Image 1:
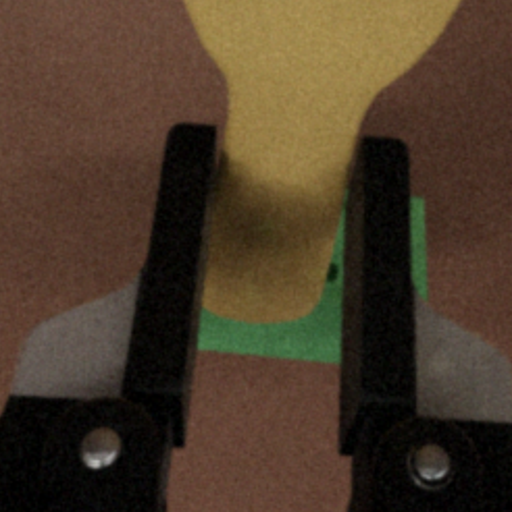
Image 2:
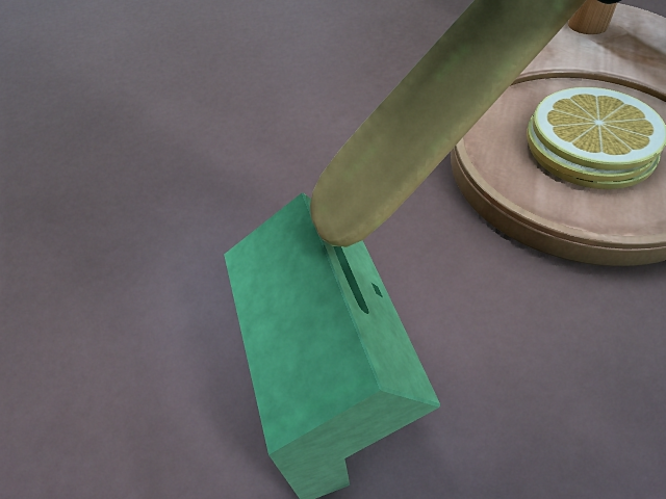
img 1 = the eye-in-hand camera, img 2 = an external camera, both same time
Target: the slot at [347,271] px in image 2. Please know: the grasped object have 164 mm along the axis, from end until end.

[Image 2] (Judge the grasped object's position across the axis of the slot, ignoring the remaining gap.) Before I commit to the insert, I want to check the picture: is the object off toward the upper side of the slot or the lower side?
It's off toward the upper side in the picture.

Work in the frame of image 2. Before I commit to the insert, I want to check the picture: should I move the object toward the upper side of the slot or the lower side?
Move it toward the lower side in the picture.

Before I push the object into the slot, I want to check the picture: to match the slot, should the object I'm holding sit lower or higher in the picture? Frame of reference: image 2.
lower

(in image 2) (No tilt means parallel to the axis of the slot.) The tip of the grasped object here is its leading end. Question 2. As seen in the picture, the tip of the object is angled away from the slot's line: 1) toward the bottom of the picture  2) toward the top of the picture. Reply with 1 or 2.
1

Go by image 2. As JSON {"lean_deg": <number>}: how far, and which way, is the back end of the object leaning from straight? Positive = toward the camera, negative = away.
{"lean_deg": 6}

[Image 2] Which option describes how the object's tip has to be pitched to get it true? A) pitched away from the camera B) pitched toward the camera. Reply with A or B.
B

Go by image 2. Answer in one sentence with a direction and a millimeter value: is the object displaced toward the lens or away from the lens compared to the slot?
It is displaced 7 mm toward the lens.

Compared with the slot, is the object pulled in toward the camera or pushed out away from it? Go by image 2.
Pulled in
